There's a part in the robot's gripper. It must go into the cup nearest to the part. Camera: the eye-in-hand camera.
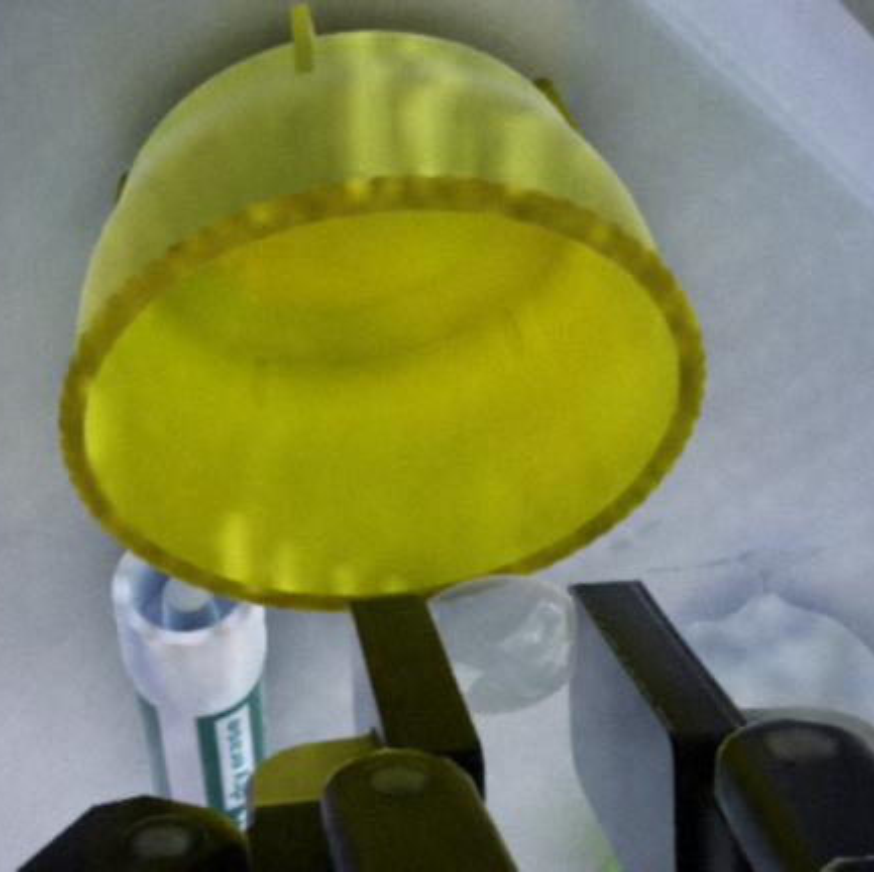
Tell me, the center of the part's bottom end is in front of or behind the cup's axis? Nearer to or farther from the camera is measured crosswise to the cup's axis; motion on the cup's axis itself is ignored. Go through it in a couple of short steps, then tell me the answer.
Leading end at (489, 624), cup at (381, 433)
Gap along the axis ≈ 3.1 mm
Pushed straight in, it lands at (484, 599)
Its miss has a component of 178.8 px away from the viewer
Scale that way ≈ 6.08 px/mm
Offset = 178.8 / 6.08 = 29.4 mm
=> behind

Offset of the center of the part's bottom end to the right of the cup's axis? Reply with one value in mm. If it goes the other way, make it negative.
+7.3

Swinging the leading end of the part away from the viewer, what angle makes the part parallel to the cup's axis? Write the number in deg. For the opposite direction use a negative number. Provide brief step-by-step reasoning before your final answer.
If it were straight, the part would be seen about 57° from end-on
It's seen about 54° from end-on
Its back end leans 57 - 54 = 3° toward the viewer, so its leading end points away from the viewer
=> -3
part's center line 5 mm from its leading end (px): (497, 664)
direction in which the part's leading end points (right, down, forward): [-0.06, -0.72, 0.70]
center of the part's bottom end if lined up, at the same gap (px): (384, 460)
